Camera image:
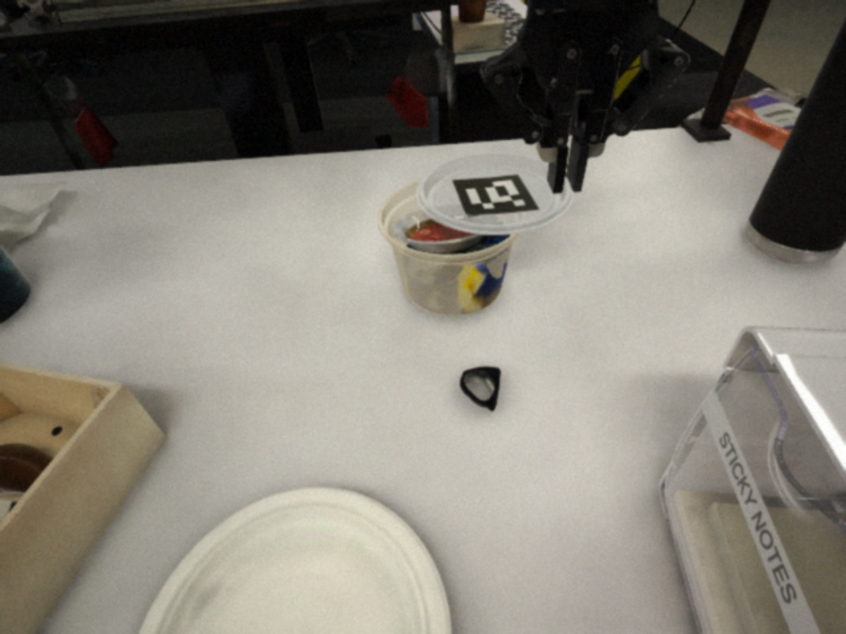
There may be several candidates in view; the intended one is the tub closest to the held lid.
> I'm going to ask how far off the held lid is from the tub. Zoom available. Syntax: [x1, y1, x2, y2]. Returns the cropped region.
[320, 80, 670, 430]
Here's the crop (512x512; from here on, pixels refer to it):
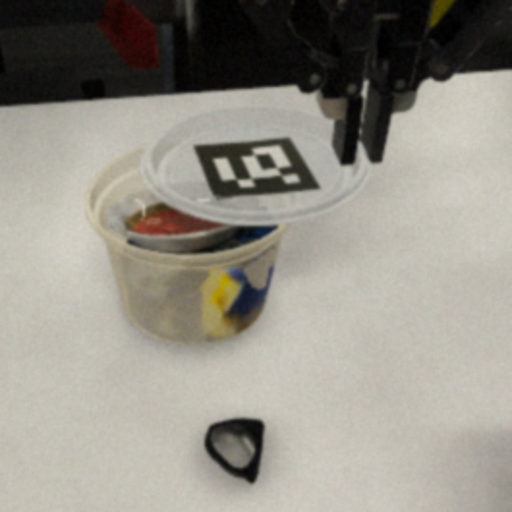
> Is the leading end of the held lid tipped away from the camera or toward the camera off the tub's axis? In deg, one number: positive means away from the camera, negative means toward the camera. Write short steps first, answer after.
If it were straight, the held lid would be seen about 59° from end-on
It's seen about 60° from end-on
Its top leans 60 - 59 = 1° away from the camera, so its leading end points toward the camera
=> -1
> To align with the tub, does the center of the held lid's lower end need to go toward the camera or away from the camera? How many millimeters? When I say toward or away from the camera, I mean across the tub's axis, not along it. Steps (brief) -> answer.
Leading end at (253, 171), tub at (191, 191)
Gap along the axis ≈ 3.5 mm
Pushed straight in, it lands at (252, 177)
Its miss has a component of 13.9 px away from the camera
Scale that way ≈ 1.01 px/mm
Offset = 13.9 / 1.01 = 13.8 mm
=> Toward, 13.8 mm
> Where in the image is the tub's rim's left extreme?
(90, 192)
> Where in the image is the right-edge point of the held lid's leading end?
(352, 170)
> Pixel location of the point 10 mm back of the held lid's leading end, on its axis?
(253, 154)
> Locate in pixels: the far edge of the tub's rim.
(195, 140)
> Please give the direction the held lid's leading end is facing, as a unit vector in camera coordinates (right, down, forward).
[0.06, 0.72, 0.69]
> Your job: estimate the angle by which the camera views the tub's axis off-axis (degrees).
58 degrees
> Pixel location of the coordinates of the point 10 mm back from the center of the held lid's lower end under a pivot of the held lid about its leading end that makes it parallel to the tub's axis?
(254, 154)
